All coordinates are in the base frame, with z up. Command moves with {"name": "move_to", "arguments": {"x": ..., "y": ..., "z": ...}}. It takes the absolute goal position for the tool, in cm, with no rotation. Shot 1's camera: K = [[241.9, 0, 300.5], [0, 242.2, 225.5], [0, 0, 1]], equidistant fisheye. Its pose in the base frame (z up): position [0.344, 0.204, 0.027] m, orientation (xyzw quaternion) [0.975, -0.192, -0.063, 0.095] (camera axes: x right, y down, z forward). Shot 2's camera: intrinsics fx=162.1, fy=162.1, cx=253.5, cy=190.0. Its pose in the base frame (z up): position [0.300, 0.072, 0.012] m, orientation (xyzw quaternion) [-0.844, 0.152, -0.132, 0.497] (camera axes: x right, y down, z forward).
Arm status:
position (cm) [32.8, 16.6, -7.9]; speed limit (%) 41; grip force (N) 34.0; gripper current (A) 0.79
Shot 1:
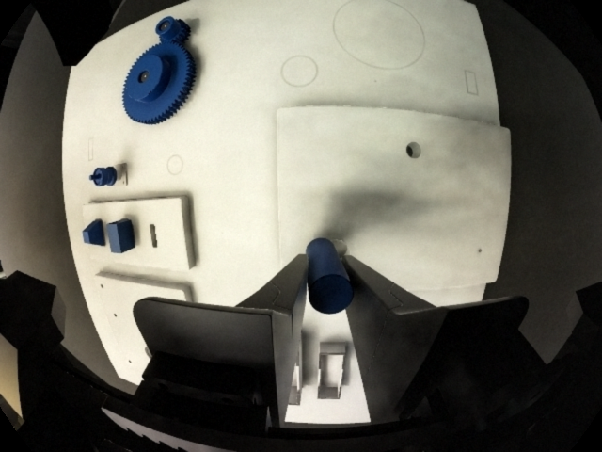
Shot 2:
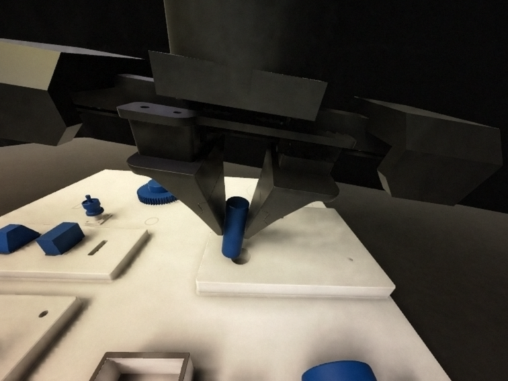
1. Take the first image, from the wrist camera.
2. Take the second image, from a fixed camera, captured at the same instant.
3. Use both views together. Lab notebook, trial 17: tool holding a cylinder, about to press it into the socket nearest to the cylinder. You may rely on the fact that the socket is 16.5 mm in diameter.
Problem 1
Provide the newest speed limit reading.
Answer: 41%
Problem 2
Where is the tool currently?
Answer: [32.8, 16.6, -7.9]
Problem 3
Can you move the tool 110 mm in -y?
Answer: {"name": "move_to", "arguments": {"x": 32.8, "y": 5.6, "z": -7.9}}
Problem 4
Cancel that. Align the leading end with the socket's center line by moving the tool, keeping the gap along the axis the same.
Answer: {"name": "move_to", "arguments": {"x": 33.5, "y": 16.1, "z": -7.9}}
